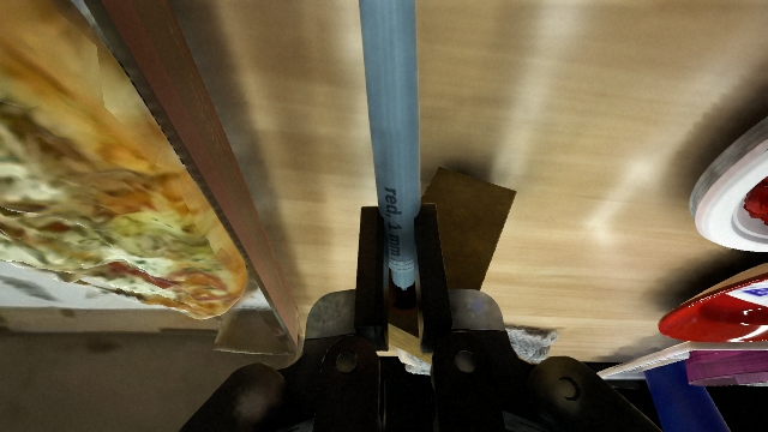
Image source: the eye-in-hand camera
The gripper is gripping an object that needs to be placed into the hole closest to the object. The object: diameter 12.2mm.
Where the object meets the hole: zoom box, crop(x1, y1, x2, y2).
crop(350, 220, 470, 340)
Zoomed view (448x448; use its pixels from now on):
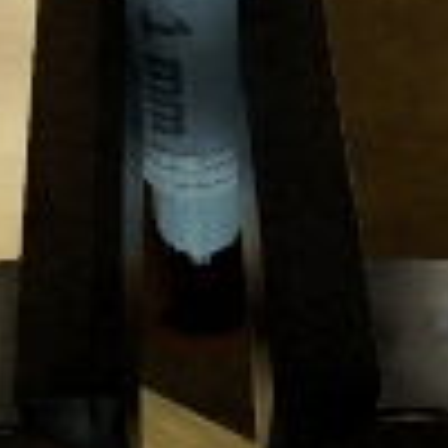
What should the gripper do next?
Swing the object's back end 5.3° toward the viewer, pivoting on its leading end. Then guide it straight in.
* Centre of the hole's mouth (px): x=202, y=265
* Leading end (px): x=201, y=257
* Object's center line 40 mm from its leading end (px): x=188, y=33
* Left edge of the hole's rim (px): x=130, y=268
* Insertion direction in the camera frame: [0.07, 0.55, 0.83]
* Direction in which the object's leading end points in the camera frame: [0.08, 0.63, 0.77]
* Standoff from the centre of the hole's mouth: 3 mm
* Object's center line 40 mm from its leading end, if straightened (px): x=190, y=71
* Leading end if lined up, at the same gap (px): x=202, y=256
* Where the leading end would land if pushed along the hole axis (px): x=202, y=266
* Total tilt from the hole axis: 5.3°
